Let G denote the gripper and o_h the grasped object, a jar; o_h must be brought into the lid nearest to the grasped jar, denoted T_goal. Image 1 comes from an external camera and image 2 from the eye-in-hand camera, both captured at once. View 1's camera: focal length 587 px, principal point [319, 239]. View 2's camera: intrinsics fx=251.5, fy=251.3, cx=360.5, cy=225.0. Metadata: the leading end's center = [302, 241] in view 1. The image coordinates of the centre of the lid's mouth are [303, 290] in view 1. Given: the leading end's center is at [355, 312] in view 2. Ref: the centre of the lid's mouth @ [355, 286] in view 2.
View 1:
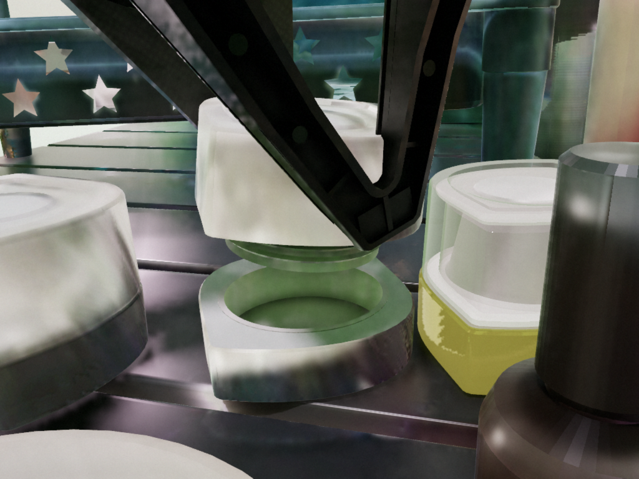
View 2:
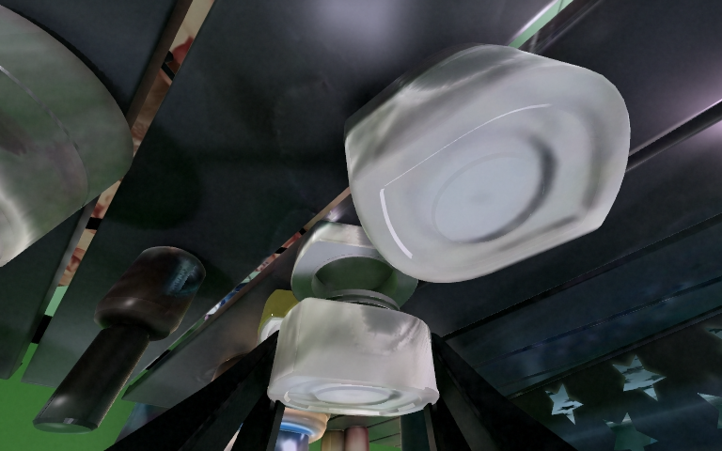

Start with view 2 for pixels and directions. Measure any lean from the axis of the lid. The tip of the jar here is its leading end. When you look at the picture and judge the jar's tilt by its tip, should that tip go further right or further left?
The tip should go further left.
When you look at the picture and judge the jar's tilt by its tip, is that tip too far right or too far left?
The tip is too far right.
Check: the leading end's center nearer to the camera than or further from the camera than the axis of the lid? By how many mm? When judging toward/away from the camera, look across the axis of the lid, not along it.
further, 0.1 mm
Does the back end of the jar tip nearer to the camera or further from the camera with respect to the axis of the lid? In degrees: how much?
further, 5 deg
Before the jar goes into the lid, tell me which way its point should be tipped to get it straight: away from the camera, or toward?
Away
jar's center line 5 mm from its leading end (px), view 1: [303, 221]
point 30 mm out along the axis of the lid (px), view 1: [298, 167]
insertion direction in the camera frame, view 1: [0.03, 0.94, 0.33]
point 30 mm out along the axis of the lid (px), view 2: [358, 357]
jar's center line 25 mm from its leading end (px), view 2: [352, 384]
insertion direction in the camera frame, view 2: [-0.05, -0.64, 0.77]
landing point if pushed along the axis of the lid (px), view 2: [354, 286]
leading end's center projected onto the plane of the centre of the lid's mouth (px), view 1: [304, 290]
